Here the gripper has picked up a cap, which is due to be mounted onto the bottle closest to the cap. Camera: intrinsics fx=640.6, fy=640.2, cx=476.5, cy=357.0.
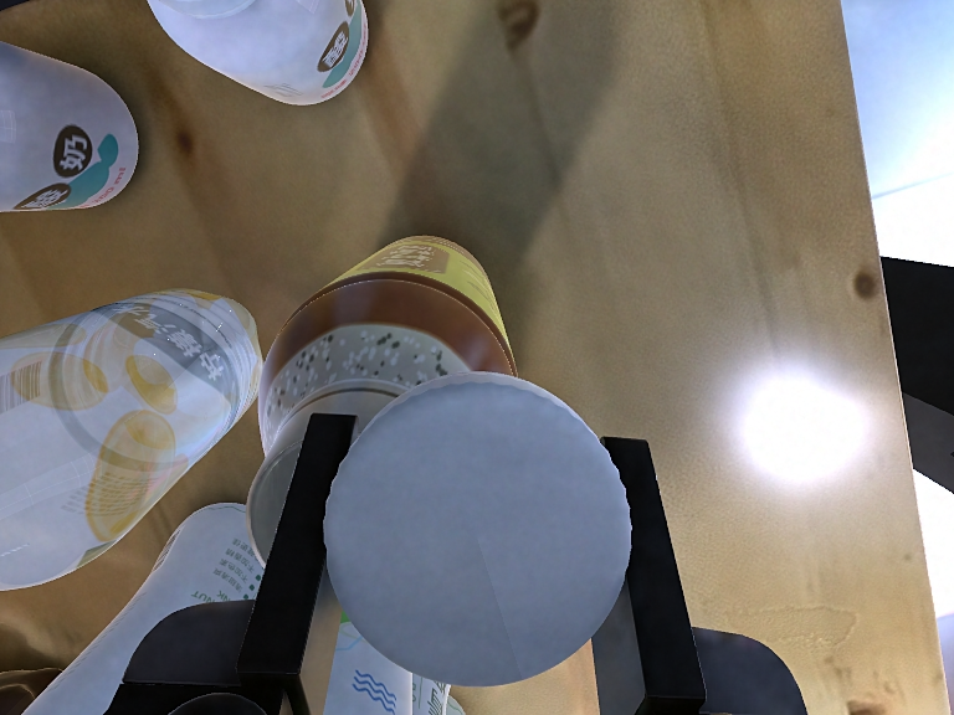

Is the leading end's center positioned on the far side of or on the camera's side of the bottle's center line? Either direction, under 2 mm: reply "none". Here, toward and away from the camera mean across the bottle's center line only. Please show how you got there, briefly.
Leading end at (476,503), bottle at (349,522)
Gap along the axis ≈ 5.3 mm
Pushed straight on, it lands at (476,487)
Its miss has a component of 53.8 px towards the camera
Scale that way ≈ 5.86 px/mm
Offset = 53.8 / 5.86 = 9.2 mm
So: Camera's side

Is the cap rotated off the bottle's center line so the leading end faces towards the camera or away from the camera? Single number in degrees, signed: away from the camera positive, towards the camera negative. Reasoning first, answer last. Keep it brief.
Leading end at (476,503)
10 mm back along its center line: (477,524)
If it were straight, that would be at (478,539)
The difference has a component of 13.6 px towards the camera
At about 6.9 px/mm, that's 13.6 / 6.9 = 2.0 mm
Its rear end leans asin(2.0 / 10) = 12° that way, so its leading end points away from the camera
So: +12

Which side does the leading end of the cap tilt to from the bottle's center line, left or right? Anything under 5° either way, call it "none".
none

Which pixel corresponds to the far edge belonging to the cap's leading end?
(453,631)

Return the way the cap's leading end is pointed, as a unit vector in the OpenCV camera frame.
[-0.01, -0.05, 1.00]
